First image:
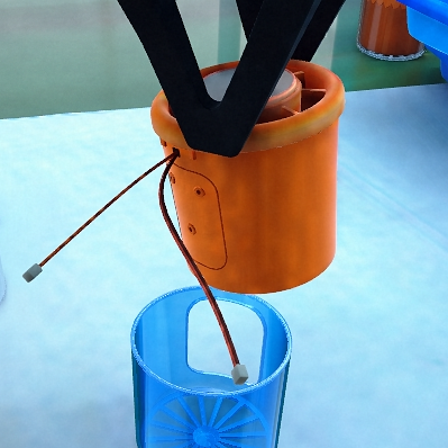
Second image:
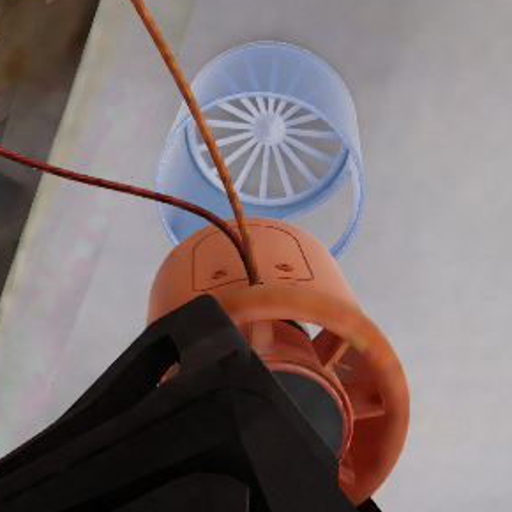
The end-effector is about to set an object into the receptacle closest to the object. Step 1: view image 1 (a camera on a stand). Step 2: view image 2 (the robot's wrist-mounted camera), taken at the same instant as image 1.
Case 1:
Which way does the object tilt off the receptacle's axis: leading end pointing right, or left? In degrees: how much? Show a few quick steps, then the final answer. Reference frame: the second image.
Leading end at (248, 309)
20 mm back along its center line: (255, 346)
If it were straight, that would be at (243, 352)
The difference has a component of 11.2 px right
At about 4.33 px/mm, that's 11.2 / 4.33 = 2.6 mm
Its tail end leans asin(2.6 / 20) = 7° that way, so its leading end points left
Final answer: 7° left

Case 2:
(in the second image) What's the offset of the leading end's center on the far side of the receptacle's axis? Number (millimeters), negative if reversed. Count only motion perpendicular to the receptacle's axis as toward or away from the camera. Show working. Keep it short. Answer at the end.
The second image: leading end at (248, 309), receptacle at (260, 195)
The first image: leading end at (259, 251), receptacle at (210, 335)
Let g be the gap along the axis, d the offset away from the second image's camera, and s the offset to the right in the second image
s ≈ 0.9 mm
In the second image it looks 28.2 mm out along the axis: 0.39 g + 0.92 d = 28.2
In the first image it looks 28.8 mm out along the axis: 0.73 g + 0.33 d + 0.59 s = 28.8
Solving: g = 30.8 mm, d = 17.6 mm
Final answer: 17.6

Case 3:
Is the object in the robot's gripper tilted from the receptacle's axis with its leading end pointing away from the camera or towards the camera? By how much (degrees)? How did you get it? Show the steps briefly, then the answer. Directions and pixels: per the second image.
Leading end at (248, 309)
20 mm back along its center line: (255, 346)
If it were straight, that would be at (243, 352)
The difference has a component of 7.0 px towards the camera
At about 3.69 px/mm, that's 7.0 / 3.69 = 1.9 mm
Its tail end leans asin(1.9 / 20) = 5° that way, so its leading end points away from the camera
Final answer: 5° away
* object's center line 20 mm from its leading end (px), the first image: (255, 198)
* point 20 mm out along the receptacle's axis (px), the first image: (212, 291)
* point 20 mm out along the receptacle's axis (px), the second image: (255, 226)
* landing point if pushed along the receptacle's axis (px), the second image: (255, 255)
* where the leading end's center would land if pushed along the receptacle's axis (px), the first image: (253, 320)

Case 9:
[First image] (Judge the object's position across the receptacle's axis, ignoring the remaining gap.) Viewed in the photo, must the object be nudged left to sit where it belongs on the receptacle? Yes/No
Yes
